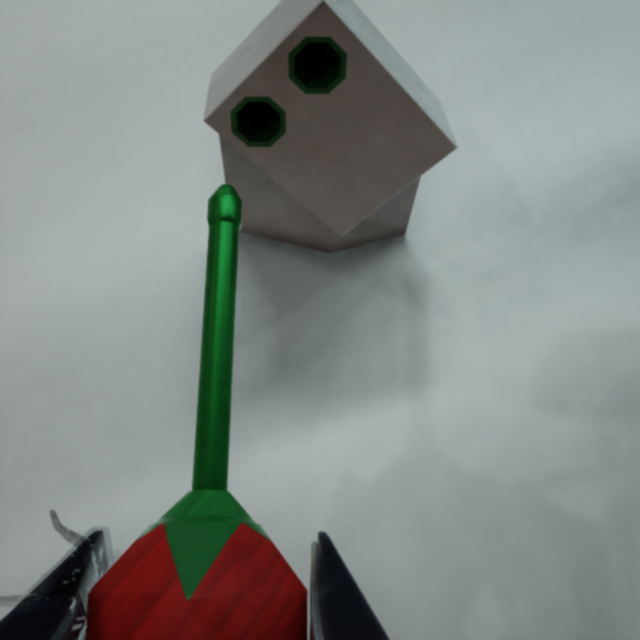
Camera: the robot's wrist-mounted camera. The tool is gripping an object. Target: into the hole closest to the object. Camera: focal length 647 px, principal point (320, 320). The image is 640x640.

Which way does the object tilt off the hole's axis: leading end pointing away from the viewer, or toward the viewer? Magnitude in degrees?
toward, 24°

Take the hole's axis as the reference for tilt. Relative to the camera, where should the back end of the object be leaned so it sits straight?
Toward the camera

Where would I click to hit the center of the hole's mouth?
(258, 122)

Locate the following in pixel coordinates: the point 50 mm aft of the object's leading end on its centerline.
(211, 459)

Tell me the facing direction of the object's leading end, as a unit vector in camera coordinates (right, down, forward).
[-0.01, -0.93, 0.36]

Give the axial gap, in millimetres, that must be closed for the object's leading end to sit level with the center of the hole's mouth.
26.6 mm

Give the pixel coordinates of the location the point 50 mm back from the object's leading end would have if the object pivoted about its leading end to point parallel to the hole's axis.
(203, 401)

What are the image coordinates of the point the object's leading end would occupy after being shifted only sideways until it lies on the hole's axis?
(254, 191)

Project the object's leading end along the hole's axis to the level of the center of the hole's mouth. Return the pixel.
(233, 117)
